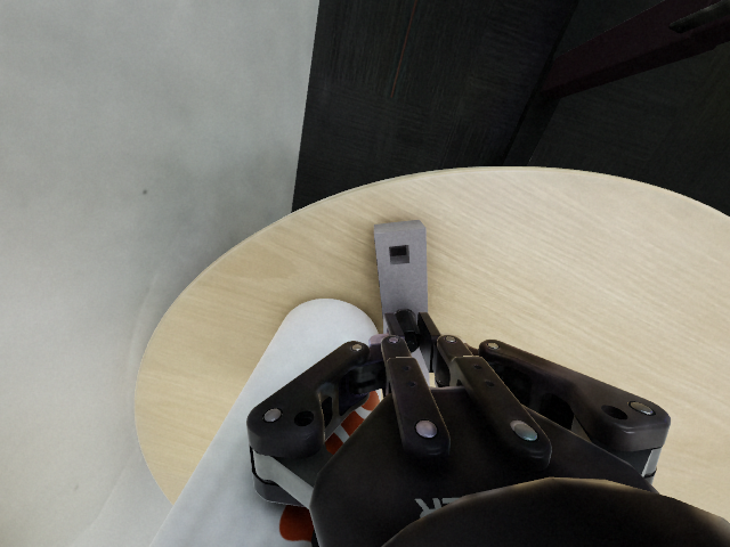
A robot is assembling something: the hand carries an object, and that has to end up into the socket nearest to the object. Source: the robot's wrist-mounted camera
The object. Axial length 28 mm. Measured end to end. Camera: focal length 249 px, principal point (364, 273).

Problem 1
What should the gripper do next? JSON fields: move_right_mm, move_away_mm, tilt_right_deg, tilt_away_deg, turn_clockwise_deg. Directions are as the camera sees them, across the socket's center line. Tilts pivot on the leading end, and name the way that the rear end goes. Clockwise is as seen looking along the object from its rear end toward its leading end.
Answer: {"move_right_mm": 0.5, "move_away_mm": 4.0, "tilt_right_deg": -2, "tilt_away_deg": -7, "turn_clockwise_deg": 0}
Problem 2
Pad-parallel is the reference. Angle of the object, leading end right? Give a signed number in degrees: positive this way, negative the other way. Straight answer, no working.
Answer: 0
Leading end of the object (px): (403, 318)
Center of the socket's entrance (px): (403, 319)
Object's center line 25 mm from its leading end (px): (408, 344)
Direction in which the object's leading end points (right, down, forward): [-0.02, -0.50, 0.87]
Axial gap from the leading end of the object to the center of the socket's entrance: 0.0052 m
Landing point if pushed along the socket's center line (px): (402, 314)
